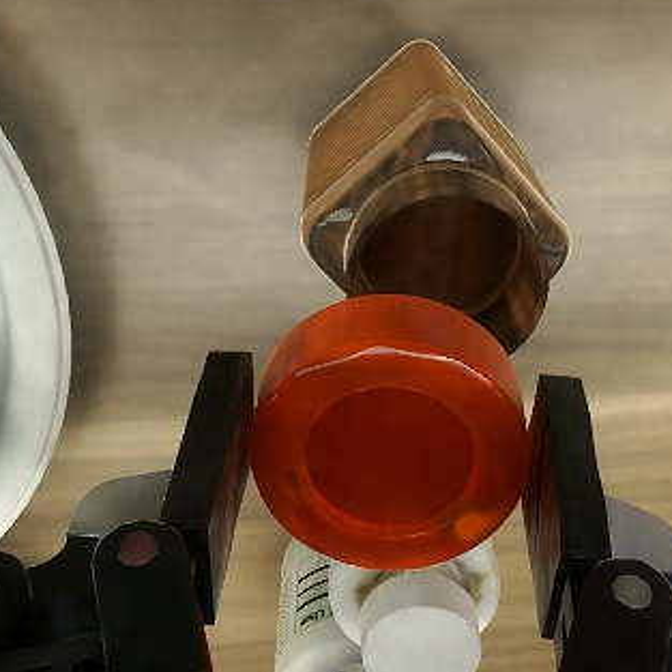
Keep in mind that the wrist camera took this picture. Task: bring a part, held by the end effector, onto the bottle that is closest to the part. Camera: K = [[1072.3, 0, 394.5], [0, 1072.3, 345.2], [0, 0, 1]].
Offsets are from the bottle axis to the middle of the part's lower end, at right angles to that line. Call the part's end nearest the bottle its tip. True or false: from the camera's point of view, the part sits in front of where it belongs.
False
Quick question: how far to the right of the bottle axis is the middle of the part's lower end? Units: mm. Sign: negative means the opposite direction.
-13.1
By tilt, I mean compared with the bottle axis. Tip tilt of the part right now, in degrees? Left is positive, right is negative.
-3°
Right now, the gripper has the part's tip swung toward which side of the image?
Right
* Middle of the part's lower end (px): x=390, y=412
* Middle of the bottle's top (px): x=447, y=286
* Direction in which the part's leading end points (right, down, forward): [0.01, -0.48, 0.87]
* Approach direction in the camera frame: [-0.04, -0.43, 0.90]
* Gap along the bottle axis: 23.0 mm
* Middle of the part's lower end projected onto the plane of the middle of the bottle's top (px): x=385, y=352
